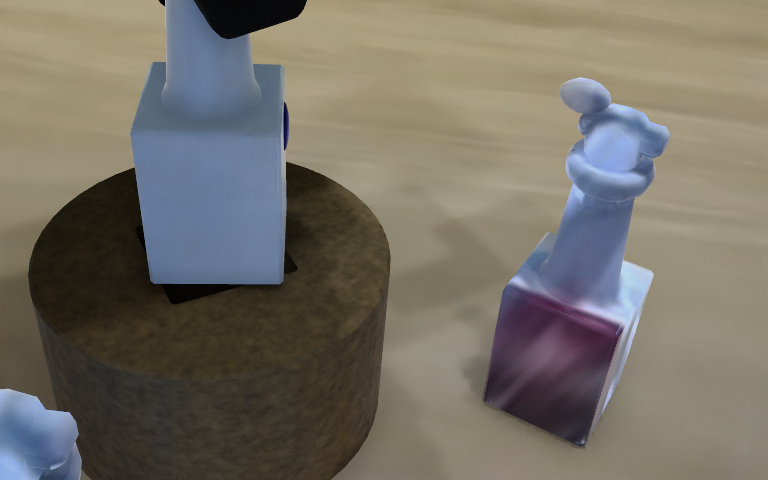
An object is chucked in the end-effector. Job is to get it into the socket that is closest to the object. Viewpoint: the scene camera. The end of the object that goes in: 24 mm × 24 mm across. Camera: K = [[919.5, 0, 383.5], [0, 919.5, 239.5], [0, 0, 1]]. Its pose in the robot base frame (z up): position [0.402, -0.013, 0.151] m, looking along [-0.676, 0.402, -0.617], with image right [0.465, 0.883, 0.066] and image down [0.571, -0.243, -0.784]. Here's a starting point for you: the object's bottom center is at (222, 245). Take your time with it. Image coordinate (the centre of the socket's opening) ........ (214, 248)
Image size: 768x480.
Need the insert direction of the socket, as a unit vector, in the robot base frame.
[0.00, 0.00, -1.00]

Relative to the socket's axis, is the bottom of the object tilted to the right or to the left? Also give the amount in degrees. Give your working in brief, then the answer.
Bottom at (222, 245)
30 mm back along its center line: (212, 110)
If it were straight, that would be at (214, 109)
The difference has a component of 2.1 px to the left
At about 5.89 px/mm, that's 2.1 / 5.89 = 0.4 mm
Its back end leans asin(0.4 / 30) = 1° that way, so its bottom points to the right
Answer: Right, 1°

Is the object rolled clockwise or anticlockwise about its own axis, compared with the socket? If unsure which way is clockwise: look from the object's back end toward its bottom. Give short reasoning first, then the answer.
Across its bottom, its midline runs from (159, 244) to (284, 245)
Matched to the socket, that would run from (161, 261) to (280, 229)
So it's rolled about 25° clockwise
Answer: Clockwise

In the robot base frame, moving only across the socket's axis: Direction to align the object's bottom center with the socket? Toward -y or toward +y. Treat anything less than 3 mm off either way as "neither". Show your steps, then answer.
Move to the right ≈ -1.5 mm, along [0.30, 0.95, 0.00]
Move away from the viewer ≈ -0.3 mm, along [-0.95, 0.30, 0.00]
y: -1.5 × 0.95 + -0.3 × 0.3 = -1.5 mm
Answer: neither

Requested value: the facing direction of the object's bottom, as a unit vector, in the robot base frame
[-0.01, 0.01, -1.00]
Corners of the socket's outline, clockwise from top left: (132, 227), (251, 199), (299, 270), (171, 305)
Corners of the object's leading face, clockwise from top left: (167, 206), (286, 208), (283, 286), (150, 286)
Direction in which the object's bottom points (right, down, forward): [-0.06, 0.78, 0.63]

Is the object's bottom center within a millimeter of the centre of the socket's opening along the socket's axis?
Yes
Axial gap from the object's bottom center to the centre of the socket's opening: 0.5 mm
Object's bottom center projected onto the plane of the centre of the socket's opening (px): (222, 247)
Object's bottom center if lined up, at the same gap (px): (214, 246)
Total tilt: 1°
